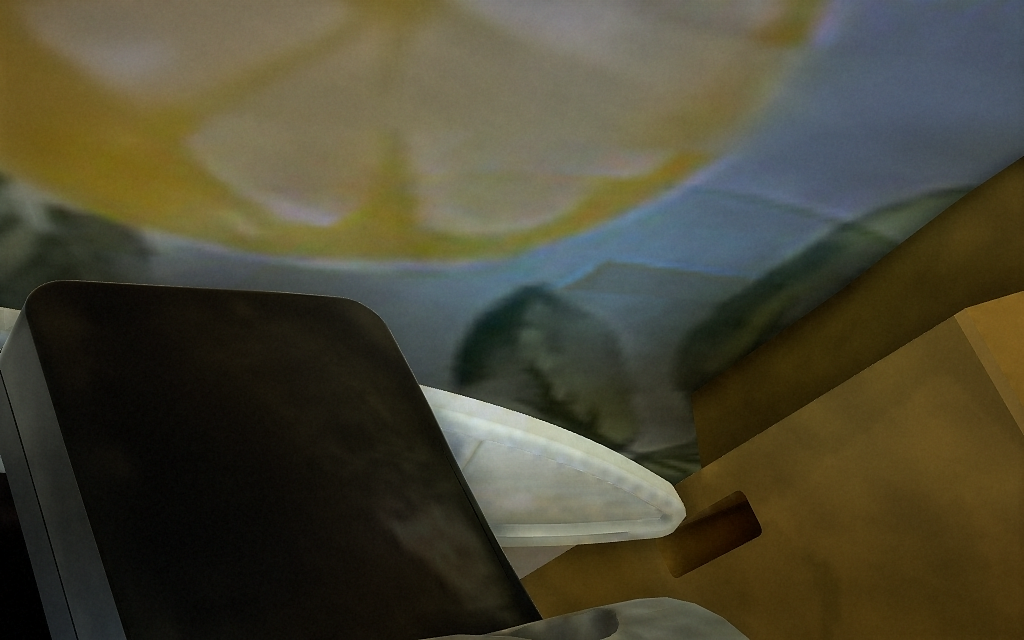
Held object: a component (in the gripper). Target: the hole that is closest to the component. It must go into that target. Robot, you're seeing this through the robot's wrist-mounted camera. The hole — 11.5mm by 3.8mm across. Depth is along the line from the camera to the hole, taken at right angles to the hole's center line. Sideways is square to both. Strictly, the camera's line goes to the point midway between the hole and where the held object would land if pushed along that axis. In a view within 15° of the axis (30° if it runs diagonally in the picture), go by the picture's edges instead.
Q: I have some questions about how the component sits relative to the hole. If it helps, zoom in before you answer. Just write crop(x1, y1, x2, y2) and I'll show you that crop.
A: crop(380, 200, 820, 640)
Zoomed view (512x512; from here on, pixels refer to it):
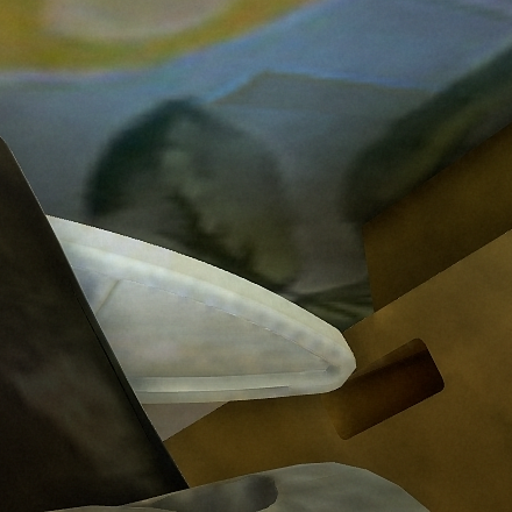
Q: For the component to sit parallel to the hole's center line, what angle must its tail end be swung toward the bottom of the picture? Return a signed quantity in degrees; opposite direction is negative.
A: 22.1
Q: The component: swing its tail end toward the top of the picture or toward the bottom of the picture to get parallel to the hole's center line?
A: Down
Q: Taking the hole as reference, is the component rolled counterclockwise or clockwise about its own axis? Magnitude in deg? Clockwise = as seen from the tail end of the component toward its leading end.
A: 23.0 degrees counterclockwise
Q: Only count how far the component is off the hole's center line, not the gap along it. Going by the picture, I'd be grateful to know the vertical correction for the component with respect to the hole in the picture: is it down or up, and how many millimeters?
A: Down, 2.6 mm
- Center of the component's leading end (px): (343, 363)
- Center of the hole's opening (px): (379, 391)
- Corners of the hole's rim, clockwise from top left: (318, 393), (420, 335), (447, 388), (341, 442)
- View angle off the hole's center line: 45.8 degrees
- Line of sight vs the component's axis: 47.7 degrees
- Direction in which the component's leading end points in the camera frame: [0.81, 0.21, 0.55]
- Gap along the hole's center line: 2.8 mm
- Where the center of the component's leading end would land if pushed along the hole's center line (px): (371, 352)
